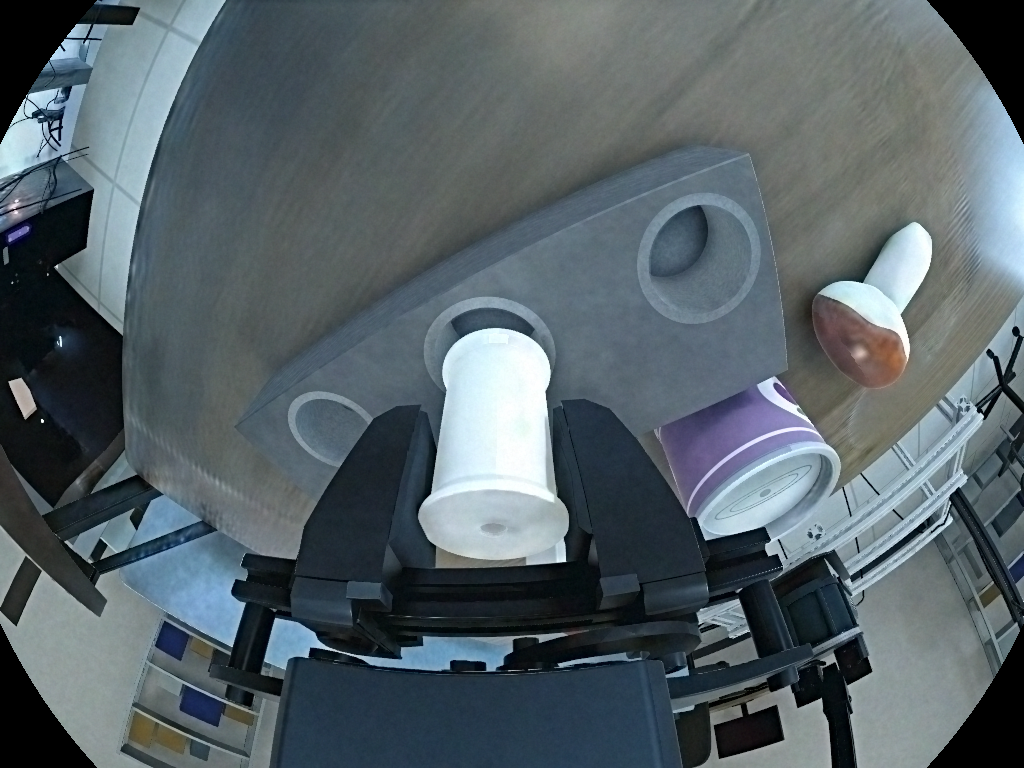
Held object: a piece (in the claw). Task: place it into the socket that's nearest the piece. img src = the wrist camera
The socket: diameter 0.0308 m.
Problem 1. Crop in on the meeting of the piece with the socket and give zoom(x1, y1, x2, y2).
zoom(340, 220, 670, 550)
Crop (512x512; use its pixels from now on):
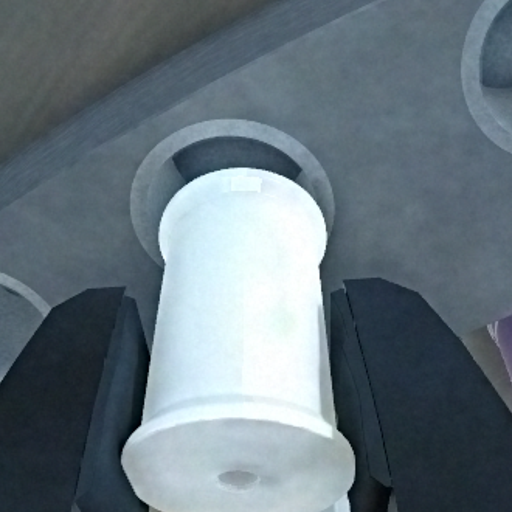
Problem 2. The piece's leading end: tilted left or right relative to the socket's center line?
left
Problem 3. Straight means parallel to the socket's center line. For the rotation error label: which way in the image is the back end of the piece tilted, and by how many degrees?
Right, 1.7°
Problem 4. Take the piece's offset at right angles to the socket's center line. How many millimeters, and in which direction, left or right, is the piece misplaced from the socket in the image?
2.4 mm, right
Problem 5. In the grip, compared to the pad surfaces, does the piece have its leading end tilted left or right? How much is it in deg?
1.3 deg right
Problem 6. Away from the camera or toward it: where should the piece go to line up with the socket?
Toward it
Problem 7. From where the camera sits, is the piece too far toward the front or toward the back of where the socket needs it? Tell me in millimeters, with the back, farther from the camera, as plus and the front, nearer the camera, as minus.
+2.8 mm
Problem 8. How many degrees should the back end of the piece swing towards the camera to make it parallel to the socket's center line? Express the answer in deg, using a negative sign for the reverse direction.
4.5
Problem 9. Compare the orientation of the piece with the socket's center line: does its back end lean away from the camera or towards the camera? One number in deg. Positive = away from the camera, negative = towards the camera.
4.5
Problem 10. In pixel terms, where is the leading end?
(242, 237)
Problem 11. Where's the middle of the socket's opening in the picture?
(231, 214)
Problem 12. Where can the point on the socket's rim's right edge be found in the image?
(316, 221)
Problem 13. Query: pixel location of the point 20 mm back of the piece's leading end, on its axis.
(240, 319)
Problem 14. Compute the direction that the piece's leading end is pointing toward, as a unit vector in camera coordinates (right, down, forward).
[-0.02, -0.65, 0.76]
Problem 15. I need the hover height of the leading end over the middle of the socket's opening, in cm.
0.30
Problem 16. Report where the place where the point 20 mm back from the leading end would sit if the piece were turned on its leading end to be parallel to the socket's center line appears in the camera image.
(237, 311)
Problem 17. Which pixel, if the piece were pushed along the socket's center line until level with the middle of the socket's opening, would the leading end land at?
(243, 228)
